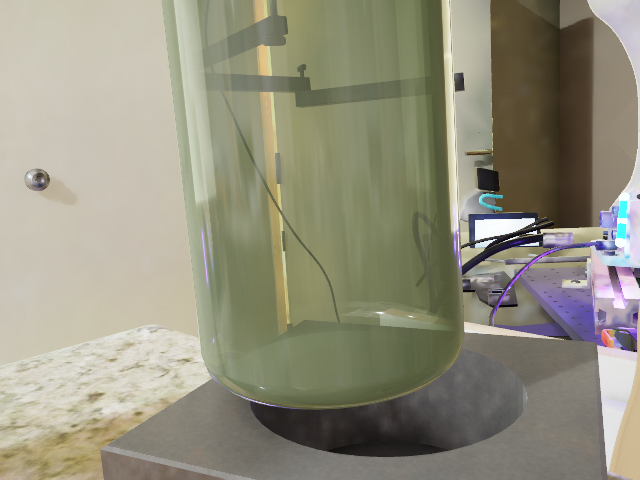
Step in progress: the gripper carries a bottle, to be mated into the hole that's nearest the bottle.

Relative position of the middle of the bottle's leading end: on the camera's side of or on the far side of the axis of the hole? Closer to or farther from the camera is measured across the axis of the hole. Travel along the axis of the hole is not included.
far side
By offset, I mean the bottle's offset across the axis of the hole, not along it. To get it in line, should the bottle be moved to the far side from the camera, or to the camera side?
To the camera side, 4.5 mm.
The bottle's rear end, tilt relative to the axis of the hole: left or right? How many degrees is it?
1 degree left
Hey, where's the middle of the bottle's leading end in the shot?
(334, 361)
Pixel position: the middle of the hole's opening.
(384, 384)
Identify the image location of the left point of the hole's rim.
(251, 389)
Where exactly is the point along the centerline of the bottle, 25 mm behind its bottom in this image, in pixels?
(326, 271)
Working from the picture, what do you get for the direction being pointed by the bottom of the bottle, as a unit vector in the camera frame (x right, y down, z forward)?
[0.08, 0.99, 0.14]
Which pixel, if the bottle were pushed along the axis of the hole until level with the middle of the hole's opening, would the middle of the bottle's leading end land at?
(335, 379)
